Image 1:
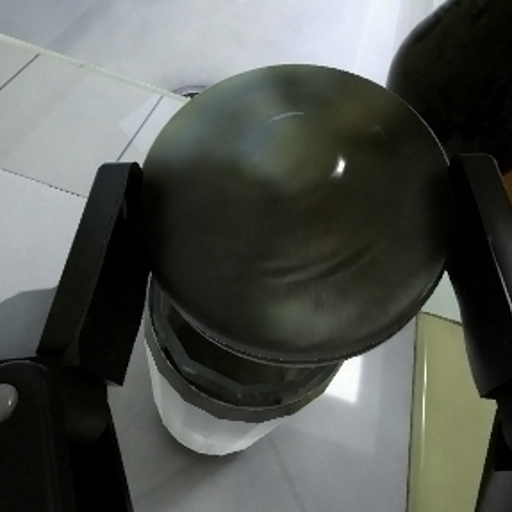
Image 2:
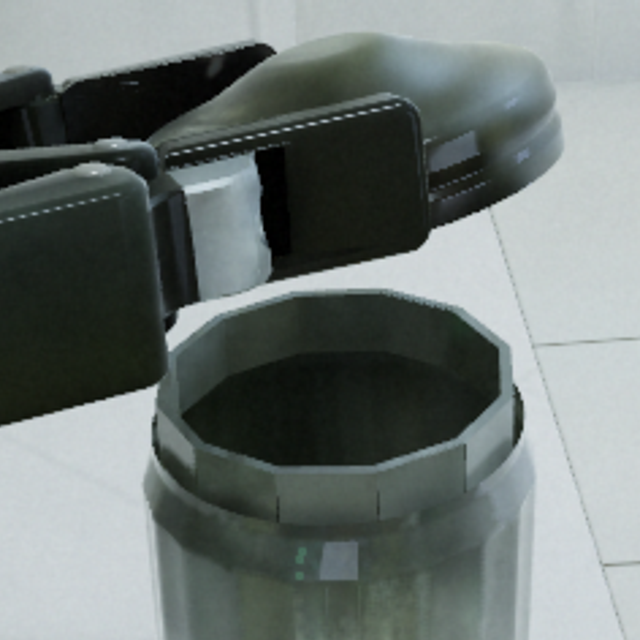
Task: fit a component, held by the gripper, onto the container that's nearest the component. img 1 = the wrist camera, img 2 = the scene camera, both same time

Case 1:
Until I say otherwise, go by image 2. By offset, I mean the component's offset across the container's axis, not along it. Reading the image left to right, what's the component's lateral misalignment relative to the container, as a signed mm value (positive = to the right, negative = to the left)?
+3.3 mm

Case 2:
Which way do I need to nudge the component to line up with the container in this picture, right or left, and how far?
Left, 3.3 mm

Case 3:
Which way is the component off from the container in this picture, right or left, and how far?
Right, 3.3 mm

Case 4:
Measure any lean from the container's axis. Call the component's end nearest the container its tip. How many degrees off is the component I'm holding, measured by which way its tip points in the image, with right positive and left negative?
10°

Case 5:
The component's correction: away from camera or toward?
Away from the camera.

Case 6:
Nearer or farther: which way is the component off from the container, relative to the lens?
Nearer

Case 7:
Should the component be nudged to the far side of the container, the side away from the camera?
Yes

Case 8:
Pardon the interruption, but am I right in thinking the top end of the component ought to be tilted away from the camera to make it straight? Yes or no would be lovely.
No

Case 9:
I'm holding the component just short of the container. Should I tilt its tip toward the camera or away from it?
Away from the camera.
